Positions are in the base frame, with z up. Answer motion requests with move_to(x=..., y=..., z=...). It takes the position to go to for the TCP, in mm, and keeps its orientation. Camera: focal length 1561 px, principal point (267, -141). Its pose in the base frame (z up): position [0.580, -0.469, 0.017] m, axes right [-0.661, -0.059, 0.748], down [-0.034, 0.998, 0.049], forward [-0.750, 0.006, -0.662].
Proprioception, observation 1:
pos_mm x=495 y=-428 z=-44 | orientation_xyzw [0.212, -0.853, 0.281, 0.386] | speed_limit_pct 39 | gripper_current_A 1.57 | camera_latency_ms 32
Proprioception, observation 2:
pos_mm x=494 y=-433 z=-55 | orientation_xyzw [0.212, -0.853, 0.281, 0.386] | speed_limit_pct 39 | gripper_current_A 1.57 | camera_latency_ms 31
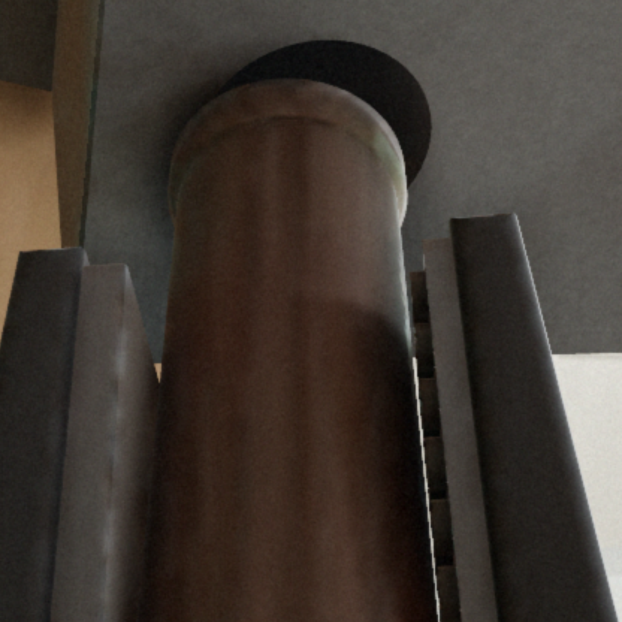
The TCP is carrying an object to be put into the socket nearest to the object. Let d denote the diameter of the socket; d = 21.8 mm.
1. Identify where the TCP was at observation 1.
x=495 y=-428 z=-44

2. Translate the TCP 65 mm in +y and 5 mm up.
move_to(x=494, y=-368, z=-50)

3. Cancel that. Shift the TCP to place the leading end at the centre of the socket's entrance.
move_to(x=490, y=-435, z=-55)
